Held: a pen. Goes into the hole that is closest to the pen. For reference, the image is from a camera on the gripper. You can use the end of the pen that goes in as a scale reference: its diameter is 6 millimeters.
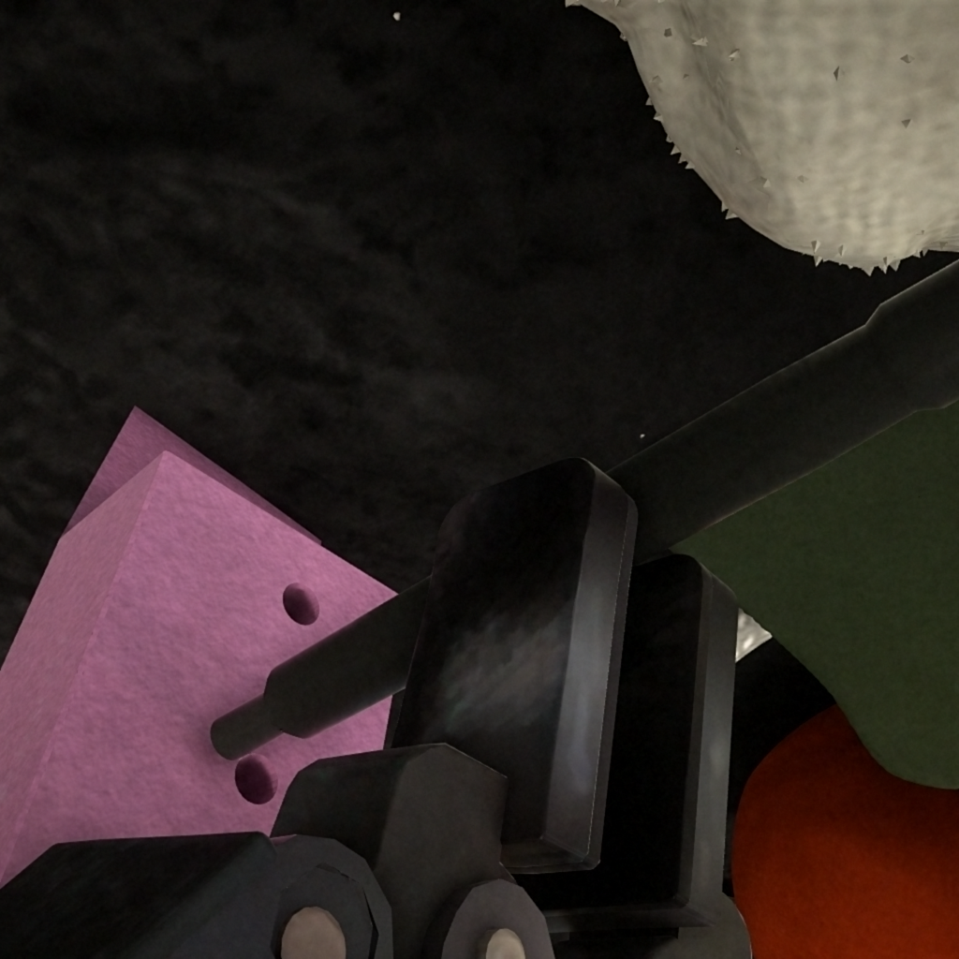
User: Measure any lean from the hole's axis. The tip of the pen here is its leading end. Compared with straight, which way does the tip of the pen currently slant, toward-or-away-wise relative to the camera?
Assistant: Toward the camera

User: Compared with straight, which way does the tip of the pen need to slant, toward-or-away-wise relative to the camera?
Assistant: Away from the camera

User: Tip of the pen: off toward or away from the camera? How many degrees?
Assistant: Toward, 8°

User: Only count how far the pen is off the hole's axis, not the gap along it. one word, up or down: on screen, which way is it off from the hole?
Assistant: up

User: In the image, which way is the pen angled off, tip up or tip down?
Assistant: Tip down

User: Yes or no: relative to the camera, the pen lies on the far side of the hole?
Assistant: No

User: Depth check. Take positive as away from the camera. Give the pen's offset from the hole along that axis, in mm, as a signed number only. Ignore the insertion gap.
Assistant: -6

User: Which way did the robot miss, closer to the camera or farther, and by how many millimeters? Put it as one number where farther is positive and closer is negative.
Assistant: -6 mm
